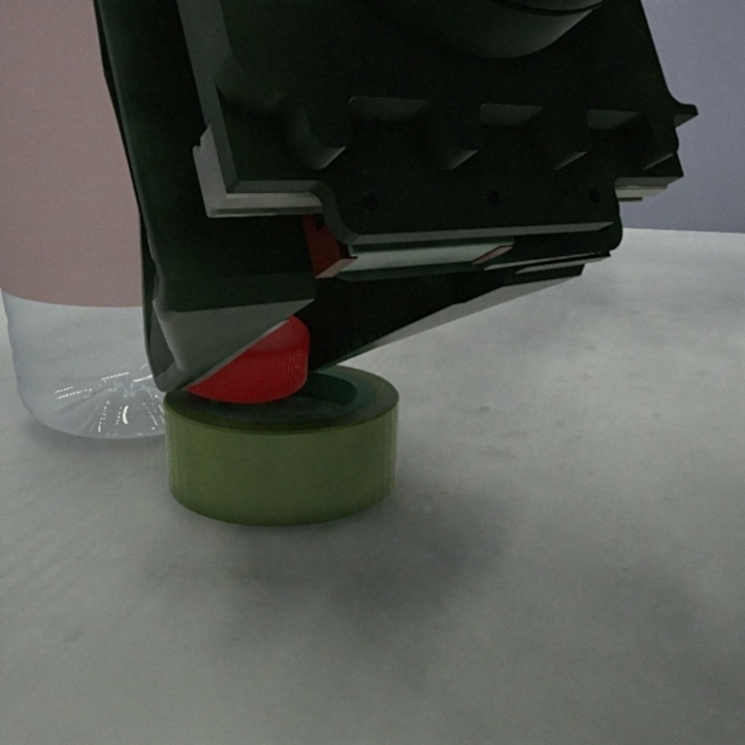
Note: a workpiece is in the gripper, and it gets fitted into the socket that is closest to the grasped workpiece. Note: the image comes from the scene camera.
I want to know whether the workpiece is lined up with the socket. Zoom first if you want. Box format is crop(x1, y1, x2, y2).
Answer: crop(0, 170, 460, 630)
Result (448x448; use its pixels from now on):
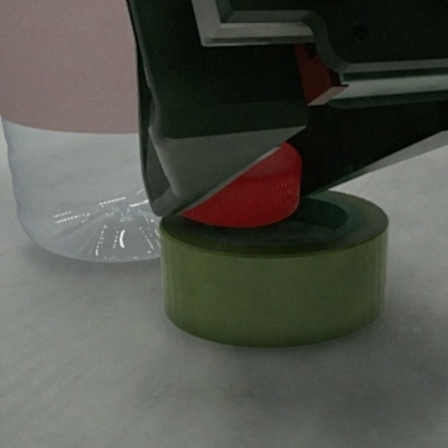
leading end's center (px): [232, 195]
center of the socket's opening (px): [275, 216]
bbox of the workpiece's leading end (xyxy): [164, 168, 298, 227]
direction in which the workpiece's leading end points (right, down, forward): [-0.13, 0.89, 0.43]
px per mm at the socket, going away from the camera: 1.3
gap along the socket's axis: 4.2 mm
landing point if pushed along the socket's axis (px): [233, 212]
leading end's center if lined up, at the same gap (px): [275, 199]
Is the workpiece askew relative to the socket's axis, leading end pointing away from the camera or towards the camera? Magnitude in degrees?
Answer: away, 10°
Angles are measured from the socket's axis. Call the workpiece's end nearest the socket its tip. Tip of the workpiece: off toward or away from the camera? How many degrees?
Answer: Away, 10°
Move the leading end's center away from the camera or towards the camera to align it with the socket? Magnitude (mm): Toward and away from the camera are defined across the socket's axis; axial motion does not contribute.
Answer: towards, 3.7 mm
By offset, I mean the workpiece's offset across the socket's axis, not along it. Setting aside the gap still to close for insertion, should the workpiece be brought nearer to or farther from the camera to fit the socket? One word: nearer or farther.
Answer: nearer
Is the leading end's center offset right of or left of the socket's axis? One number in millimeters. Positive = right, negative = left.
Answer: -10.0
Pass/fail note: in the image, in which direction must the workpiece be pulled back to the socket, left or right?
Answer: Right
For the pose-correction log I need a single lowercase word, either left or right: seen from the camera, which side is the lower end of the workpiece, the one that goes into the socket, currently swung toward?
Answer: left
